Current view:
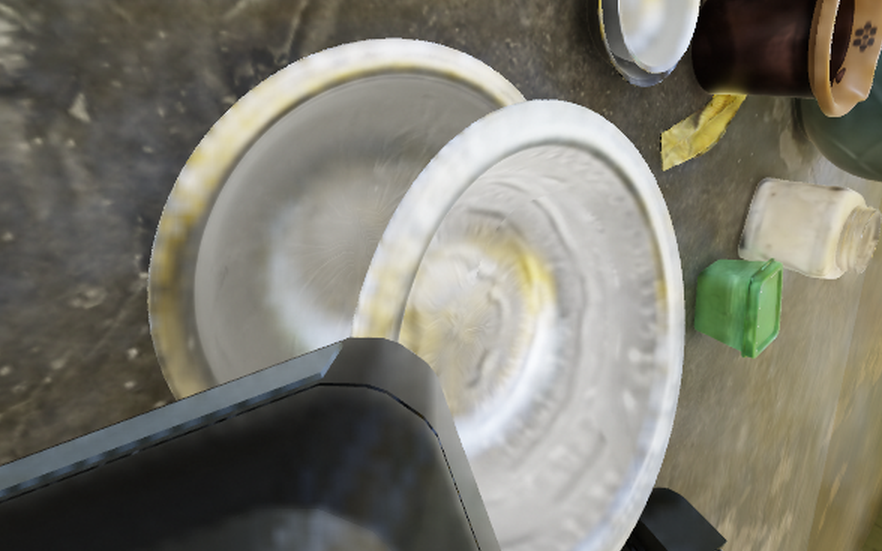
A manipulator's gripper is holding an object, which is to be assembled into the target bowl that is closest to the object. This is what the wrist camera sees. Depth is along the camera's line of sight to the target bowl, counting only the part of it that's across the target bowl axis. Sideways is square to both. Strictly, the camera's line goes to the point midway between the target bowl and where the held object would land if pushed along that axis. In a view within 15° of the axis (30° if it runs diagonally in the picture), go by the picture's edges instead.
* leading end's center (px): (459, 324)
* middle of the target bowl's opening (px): (418, 275)
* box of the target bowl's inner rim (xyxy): [187, 68, 556, 458]
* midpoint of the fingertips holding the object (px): (391, 440)
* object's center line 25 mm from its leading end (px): (498, 334)
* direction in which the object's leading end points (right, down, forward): [-0.65, 0.02, 0.76]
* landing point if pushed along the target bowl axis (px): (423, 299)
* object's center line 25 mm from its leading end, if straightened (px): (493, 348)
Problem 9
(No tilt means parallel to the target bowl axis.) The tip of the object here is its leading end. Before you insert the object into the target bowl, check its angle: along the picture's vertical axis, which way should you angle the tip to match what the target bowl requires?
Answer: Up
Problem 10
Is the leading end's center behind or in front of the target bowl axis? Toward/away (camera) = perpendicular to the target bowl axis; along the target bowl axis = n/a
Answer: behind
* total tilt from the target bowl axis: 14 degrees
